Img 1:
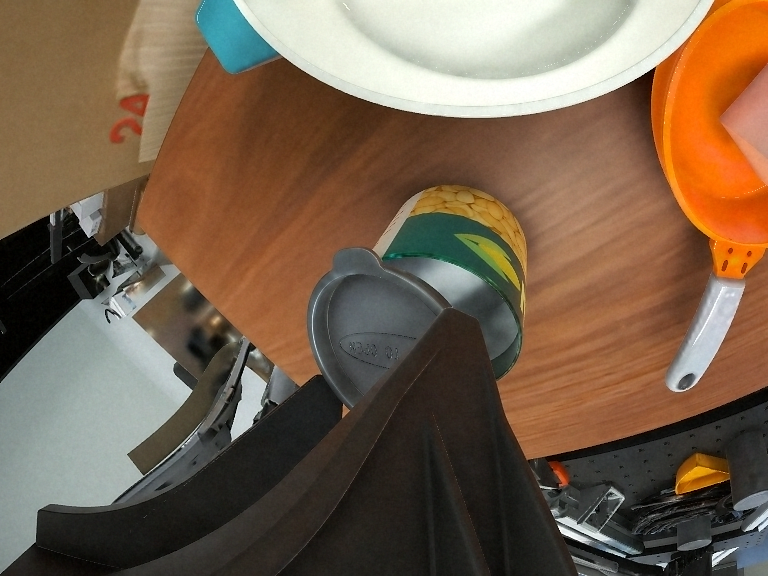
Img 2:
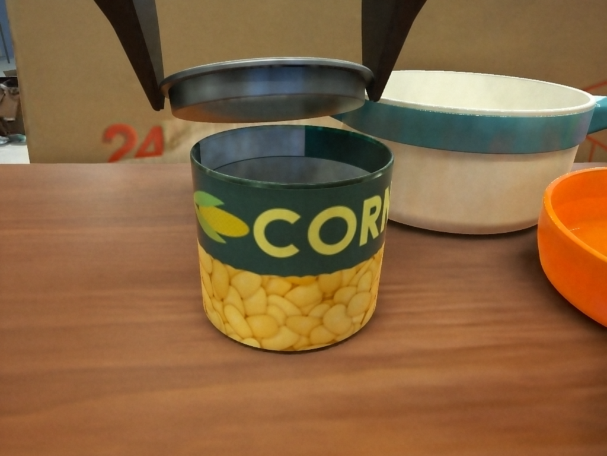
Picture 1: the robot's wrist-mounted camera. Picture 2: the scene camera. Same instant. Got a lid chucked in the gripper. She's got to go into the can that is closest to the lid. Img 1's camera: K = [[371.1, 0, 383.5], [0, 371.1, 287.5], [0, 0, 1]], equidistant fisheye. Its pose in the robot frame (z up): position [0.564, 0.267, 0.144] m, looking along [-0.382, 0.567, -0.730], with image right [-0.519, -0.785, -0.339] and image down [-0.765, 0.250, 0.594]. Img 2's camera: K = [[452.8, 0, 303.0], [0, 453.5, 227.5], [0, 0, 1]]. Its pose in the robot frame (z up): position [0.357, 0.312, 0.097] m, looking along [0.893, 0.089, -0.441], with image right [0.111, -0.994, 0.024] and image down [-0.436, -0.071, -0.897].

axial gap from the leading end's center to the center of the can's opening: 10.4 mm
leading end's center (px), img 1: [395, 350]
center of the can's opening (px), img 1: [429, 333]
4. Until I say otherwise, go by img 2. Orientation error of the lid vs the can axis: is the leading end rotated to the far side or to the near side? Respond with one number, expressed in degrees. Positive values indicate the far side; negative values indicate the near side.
-19
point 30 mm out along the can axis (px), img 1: [402, 403]
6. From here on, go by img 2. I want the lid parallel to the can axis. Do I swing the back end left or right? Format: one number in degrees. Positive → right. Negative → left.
4
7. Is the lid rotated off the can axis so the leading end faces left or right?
right
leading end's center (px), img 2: [270, 111]
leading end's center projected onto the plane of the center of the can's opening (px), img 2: [270, 144]
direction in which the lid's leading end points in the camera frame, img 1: [0.58, -0.35, 0.74]
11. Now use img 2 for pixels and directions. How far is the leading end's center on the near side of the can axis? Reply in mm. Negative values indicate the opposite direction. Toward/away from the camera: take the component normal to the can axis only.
-5.2
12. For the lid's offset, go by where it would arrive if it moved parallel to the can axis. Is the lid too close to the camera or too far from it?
Too far
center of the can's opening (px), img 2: [292, 148]
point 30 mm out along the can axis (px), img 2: [294, 46]
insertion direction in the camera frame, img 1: [0.34, -0.59, 0.73]
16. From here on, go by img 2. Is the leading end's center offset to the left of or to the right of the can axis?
left
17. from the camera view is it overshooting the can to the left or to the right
to the left
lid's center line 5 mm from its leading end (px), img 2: [268, 95]
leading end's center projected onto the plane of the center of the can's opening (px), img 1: [404, 329]
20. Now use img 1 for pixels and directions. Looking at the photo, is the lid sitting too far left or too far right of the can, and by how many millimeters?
Too far left, 8.4 mm
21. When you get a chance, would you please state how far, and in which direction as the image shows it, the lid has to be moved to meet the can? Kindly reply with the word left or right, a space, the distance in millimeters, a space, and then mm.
right 8.4 mm
